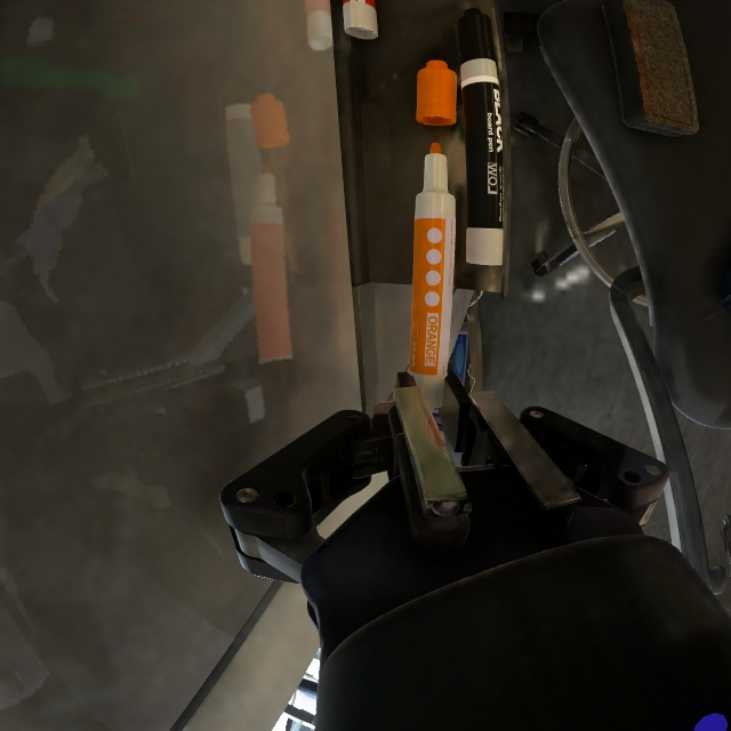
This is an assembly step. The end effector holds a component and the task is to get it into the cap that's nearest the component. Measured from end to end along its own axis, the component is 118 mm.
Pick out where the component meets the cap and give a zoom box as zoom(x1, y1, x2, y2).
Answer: zoom(380, 100, 500, 220)
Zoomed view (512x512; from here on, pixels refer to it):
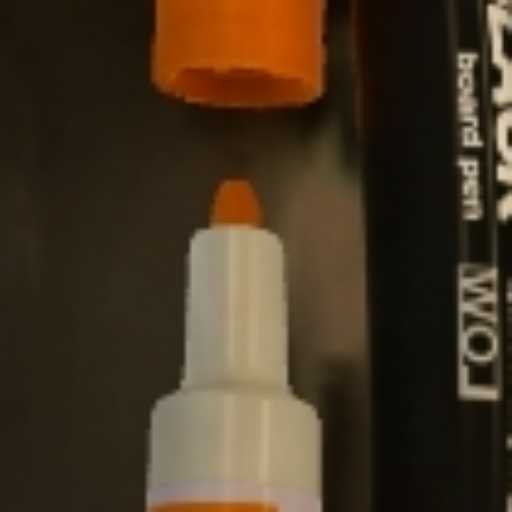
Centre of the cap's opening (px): (237,88)
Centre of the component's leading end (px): (236,182)
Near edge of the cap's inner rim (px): (237,71)
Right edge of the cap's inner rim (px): (304,93)
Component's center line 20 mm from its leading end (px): (236,363)
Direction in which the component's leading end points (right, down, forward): [0.03, -0.97, -0.24]
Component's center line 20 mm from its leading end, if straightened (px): (228,368)
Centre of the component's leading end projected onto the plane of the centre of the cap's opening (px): (239,71)

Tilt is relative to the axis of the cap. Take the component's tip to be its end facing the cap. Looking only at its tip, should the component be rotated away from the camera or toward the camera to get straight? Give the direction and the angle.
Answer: Toward the camera, 10°

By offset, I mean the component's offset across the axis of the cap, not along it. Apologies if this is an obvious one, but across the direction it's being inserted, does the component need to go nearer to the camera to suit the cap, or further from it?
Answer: further

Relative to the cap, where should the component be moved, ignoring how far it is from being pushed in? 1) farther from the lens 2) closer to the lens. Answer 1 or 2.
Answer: 1
